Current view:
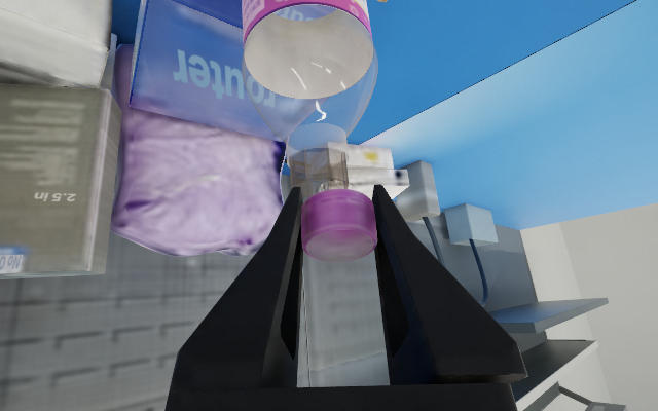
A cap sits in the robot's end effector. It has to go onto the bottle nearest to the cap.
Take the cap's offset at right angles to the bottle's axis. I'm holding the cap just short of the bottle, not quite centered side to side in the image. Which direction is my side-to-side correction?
Leftward.

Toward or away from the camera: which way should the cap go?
Toward the camera

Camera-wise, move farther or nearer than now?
Nearer

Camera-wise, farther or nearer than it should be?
Farther

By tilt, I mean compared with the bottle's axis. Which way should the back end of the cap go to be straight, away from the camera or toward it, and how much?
Away from the camera, 19 degrees.

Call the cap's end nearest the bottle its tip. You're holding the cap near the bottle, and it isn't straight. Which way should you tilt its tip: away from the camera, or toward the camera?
toward

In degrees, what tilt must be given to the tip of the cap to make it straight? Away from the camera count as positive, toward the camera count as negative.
-19°

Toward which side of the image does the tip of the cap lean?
Right

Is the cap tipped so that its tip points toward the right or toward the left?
Its tip points toward the right.
